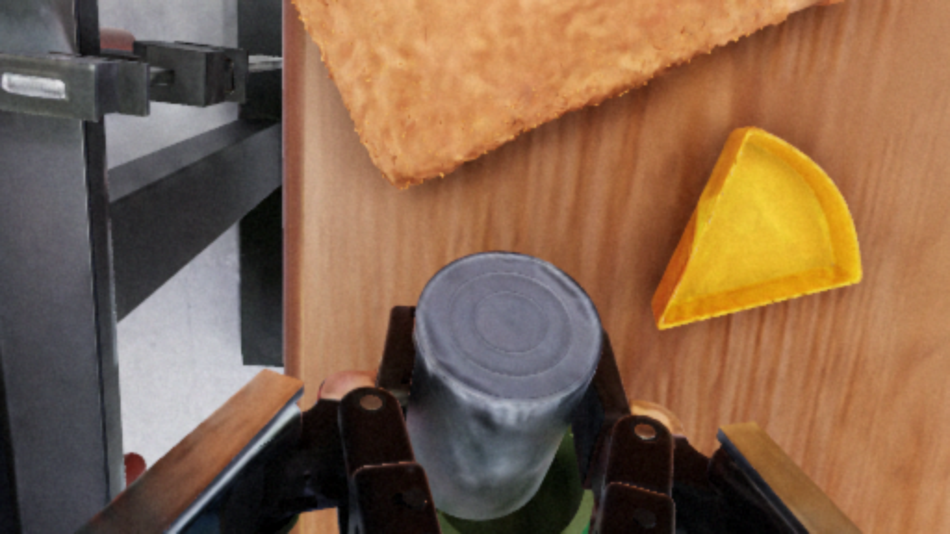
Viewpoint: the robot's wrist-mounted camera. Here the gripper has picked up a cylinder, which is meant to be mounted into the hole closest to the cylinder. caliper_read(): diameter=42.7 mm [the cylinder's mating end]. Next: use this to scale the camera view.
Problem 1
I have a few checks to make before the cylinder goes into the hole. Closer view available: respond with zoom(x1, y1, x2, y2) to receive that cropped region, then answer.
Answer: zoom(260, 144, 650, 534)
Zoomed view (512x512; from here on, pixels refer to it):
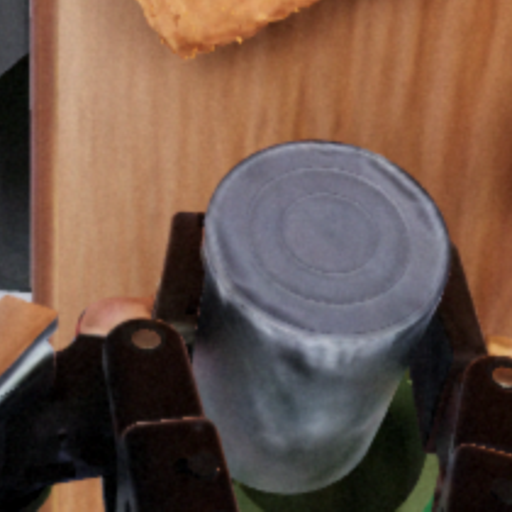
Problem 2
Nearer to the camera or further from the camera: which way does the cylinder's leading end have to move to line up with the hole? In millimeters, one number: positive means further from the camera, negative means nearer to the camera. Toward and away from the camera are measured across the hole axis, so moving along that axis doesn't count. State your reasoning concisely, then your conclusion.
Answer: Leading end at (282, 398), hole at (323, 425)
Gap along the axis ≈ 4.4 mm
Pushed straight in, it lands at (279, 406)
Its miss has a component of 2.2 px further from the camera
Scale that way ≈ 4.18 px/mm
Offset = 2.2 / 4.18 = 0.5 mm
Final answer: -0.5
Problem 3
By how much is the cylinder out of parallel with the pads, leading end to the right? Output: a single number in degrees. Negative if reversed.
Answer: -1
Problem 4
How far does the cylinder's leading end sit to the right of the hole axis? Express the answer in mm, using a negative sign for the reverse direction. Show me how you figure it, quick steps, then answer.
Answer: Leading end at (282, 398), hole at (323, 425)
Gap along the axis ≈ 4.4 mm
Pushed straight in, it lands at (279, 406)
Its miss has a component of 47.3 px to the left
Scale that way ≈ 4.55 px/mm
Offset = 47.3 / 4.55 = 10.4 mm
Final answer: -10.4
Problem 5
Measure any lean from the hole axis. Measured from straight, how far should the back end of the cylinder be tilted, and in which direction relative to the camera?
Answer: 2°, toward the camera
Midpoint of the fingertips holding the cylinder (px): (310, 262)
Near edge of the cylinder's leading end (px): (250, 487)
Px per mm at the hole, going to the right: 4.6
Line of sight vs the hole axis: 26°
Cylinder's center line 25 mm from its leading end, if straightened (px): (298, 343)
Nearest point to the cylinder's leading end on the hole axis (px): (326, 417)
